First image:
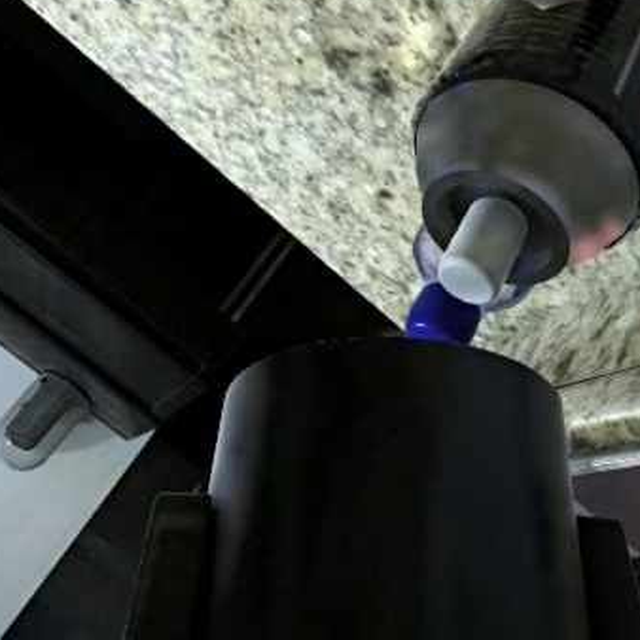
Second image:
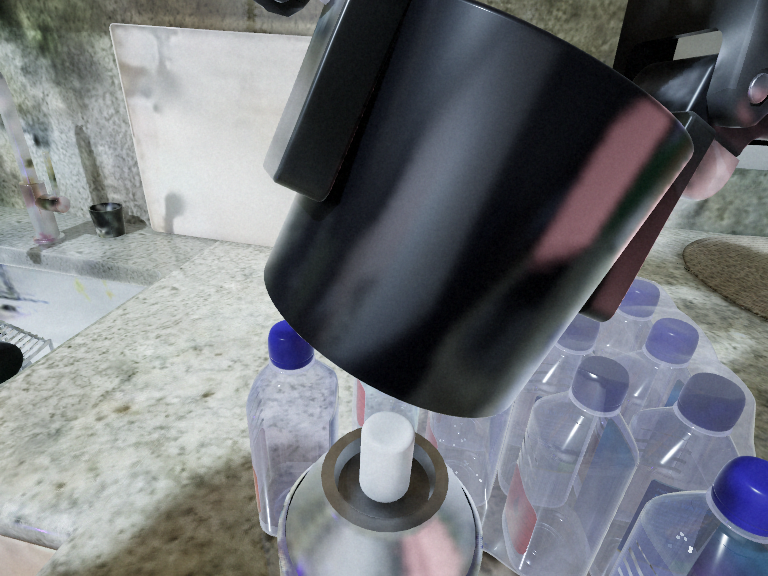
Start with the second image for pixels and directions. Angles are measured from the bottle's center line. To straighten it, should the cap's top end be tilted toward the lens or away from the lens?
Toward the lens, 8 degrees.
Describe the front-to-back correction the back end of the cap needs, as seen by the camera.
Leaning toward the camera
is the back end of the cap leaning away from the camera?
yes
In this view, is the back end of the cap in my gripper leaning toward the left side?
No
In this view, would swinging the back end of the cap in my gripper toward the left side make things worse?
No
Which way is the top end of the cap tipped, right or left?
It's tipped right.
